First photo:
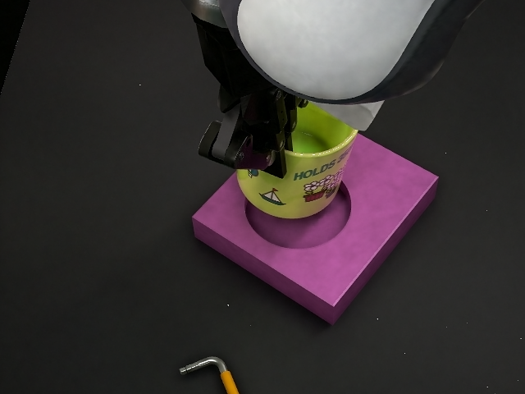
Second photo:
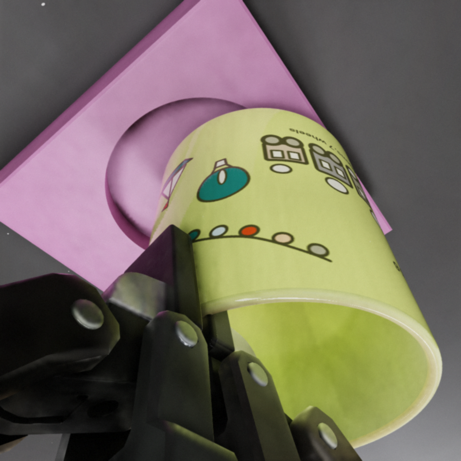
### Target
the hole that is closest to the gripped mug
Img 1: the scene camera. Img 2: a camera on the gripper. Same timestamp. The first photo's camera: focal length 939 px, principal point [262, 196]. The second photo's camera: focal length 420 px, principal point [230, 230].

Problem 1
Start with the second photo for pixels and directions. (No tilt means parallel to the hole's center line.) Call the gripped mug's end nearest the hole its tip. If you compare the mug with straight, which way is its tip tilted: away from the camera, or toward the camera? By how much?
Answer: Toward the camera, 3 degrees
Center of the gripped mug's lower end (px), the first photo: [288, 173]
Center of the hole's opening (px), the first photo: [297, 203]
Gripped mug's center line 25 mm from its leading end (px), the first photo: [292, 157]
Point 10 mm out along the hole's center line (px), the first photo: [297, 196]
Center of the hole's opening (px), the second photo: [201, 190]
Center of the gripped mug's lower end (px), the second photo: [256, 195]
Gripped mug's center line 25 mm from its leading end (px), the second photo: [260, 231]
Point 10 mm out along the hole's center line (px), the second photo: [203, 201]
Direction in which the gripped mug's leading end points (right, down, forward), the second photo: [-0.02, -0.64, 0.77]
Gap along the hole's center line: 10 mm
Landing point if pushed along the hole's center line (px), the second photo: [251, 184]
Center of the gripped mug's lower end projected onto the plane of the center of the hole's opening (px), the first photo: [288, 181]
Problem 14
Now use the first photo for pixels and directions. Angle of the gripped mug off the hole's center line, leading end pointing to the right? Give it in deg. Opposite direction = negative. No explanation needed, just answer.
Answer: -7
